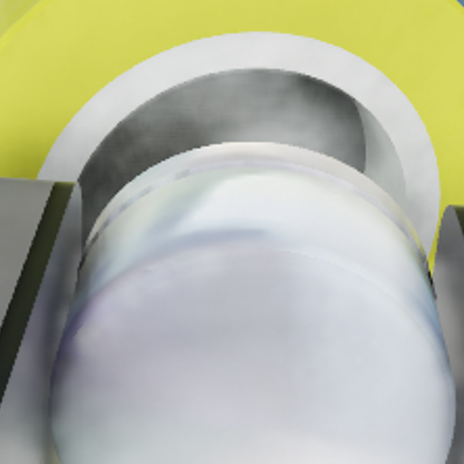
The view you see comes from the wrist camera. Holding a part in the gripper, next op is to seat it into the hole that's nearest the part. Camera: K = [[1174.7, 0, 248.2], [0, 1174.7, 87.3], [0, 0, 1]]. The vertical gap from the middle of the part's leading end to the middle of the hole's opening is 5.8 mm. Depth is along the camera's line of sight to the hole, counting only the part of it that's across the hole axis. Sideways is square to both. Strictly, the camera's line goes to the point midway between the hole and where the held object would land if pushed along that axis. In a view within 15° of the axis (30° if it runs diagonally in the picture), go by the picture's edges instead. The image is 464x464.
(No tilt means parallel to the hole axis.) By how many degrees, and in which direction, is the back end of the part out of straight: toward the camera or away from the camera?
7°, toward the camera
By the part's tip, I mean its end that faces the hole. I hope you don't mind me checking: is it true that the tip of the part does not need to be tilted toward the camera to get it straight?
No
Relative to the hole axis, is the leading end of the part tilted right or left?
right
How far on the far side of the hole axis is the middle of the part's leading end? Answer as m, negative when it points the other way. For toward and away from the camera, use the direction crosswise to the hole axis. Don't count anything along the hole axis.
0.0026
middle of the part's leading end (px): (254, 289)
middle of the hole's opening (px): (241, 228)
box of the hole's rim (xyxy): [65, 68, 406, 374]
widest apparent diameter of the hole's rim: 350 px
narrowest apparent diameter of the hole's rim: 295 px
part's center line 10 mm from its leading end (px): (252, 354)
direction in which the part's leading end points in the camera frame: [0.02, -0.36, 0.93]
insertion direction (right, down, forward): [-0.24, -0.36, 0.90]
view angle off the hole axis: 32 degrees
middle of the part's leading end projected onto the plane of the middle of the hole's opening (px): (238, 257)
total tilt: 15 degrees
